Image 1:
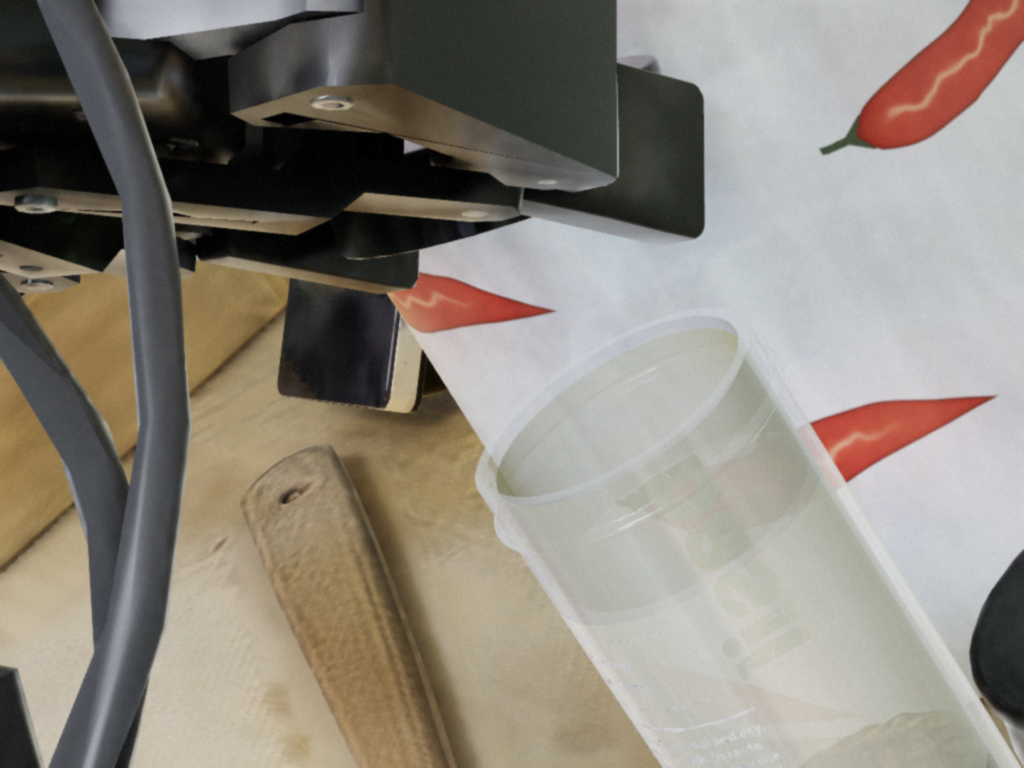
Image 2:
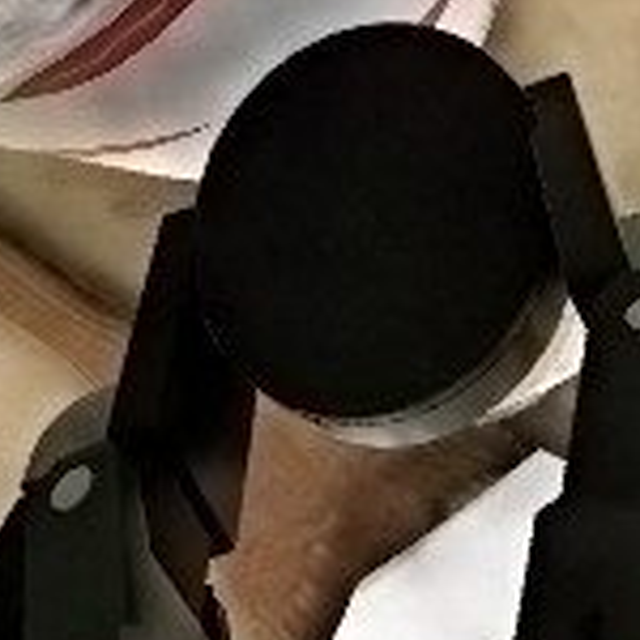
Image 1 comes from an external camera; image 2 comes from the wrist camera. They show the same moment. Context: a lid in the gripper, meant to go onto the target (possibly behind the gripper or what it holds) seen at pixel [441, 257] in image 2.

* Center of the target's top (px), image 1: [611, 404]
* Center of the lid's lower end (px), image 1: [512, 198]
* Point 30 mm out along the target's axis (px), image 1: [505, 239]
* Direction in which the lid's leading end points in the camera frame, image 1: [0.31, 0.93, 0.18]
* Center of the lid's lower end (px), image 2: [395, 231]
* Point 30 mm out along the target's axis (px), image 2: [384, 254]
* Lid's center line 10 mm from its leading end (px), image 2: [369, 204]
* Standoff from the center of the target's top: 35.0 mm
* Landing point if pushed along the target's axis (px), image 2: [459, 238]
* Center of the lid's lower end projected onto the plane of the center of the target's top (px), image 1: [636, 393]
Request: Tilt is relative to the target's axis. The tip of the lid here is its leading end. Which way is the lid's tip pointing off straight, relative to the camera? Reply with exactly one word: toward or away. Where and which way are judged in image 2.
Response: toward
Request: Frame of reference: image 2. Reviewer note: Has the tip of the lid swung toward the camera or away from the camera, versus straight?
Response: The tip has swung 4° toward the camera.
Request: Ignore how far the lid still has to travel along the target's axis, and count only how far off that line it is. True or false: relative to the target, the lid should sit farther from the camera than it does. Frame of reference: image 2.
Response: True
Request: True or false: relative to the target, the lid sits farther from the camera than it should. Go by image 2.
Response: False
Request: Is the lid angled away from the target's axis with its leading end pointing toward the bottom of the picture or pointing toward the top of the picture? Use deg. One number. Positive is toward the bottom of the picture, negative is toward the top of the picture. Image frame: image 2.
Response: 17
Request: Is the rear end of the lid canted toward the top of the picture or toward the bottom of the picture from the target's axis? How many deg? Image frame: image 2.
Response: 17° up
